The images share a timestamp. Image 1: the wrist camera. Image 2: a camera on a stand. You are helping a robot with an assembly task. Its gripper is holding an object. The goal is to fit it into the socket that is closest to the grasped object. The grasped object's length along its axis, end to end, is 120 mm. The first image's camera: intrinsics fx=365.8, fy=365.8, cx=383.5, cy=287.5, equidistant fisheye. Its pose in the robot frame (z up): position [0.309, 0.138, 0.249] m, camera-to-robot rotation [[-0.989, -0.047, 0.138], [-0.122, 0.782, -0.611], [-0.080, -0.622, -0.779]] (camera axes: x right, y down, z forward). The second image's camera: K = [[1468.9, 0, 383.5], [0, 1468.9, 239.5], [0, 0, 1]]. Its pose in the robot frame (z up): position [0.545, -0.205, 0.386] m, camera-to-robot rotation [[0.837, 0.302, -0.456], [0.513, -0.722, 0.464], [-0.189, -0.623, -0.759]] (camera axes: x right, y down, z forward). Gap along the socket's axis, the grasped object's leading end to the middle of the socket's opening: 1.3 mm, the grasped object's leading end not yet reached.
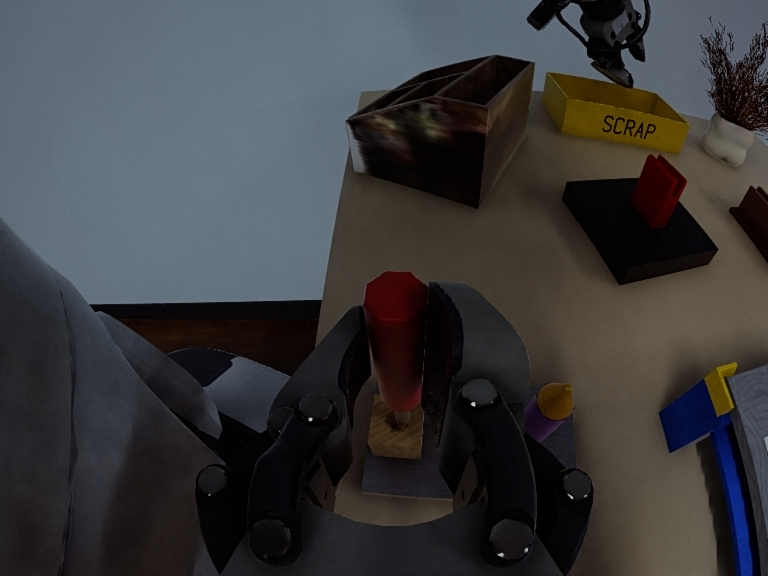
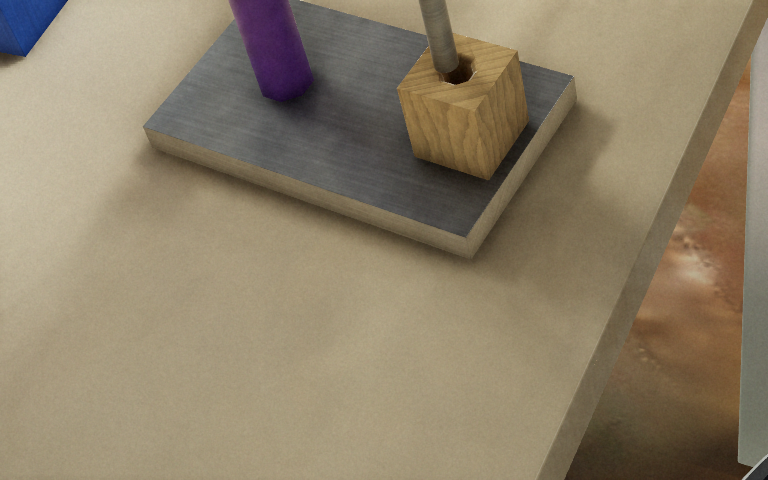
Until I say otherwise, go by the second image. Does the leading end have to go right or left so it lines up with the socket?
Right

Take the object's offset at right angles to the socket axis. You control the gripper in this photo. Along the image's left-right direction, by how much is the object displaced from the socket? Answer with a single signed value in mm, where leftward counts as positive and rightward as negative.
+3.1 mm

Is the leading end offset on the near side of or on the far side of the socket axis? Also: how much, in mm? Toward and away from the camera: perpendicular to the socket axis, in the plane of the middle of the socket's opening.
1.5 mm to the far side

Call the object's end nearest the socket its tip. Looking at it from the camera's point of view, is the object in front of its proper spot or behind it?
behind
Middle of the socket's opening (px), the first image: (396, 420)
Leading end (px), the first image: (402, 418)
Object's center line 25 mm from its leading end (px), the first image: (402, 404)
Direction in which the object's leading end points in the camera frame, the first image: [0.06, 0.60, 0.80]
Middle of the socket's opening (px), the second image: (457, 69)
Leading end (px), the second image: (446, 65)
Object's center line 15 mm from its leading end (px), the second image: (439, 31)
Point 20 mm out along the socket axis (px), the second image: (447, 24)
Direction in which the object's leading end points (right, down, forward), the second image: [0.19, 0.64, 0.74]
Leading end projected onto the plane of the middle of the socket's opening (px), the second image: (447, 68)
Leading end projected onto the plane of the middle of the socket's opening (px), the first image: (402, 419)
